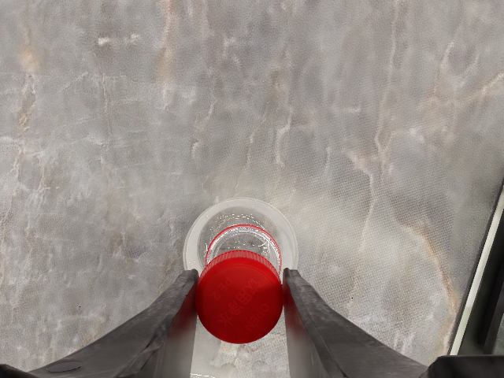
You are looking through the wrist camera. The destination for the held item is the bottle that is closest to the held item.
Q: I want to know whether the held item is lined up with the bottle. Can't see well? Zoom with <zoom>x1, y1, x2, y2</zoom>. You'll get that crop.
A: <zoom>110, 178, 310, 378</zoom>
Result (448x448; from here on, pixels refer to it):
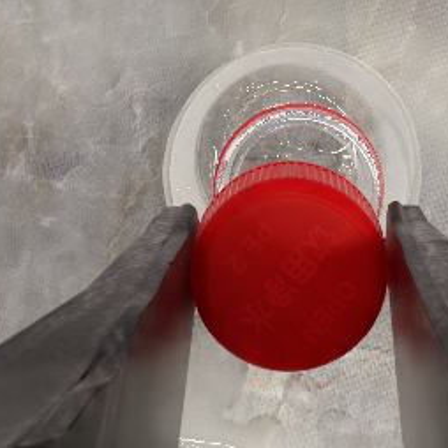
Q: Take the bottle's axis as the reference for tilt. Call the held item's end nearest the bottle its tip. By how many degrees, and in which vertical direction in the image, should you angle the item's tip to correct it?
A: 8.9° down
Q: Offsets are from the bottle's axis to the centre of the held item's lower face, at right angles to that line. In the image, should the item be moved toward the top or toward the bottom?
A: Top
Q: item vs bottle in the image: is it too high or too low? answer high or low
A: low
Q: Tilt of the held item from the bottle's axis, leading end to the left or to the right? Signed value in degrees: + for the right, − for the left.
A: 0.7
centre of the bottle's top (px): (300, 194)
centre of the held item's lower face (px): (289, 254)
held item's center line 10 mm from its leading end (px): (289, 275)
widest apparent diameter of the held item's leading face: 191 px
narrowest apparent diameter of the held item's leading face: 187 px
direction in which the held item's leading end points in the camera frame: [-0.03, -0.06, 1.00]
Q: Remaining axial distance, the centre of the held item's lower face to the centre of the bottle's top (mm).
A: Unclear from nearly end-on: about 0 to 13 mm. A side view would help.
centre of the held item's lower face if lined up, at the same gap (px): (300, 195)
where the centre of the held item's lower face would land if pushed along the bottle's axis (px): (289, 252)
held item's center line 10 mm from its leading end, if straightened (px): (290, 264)
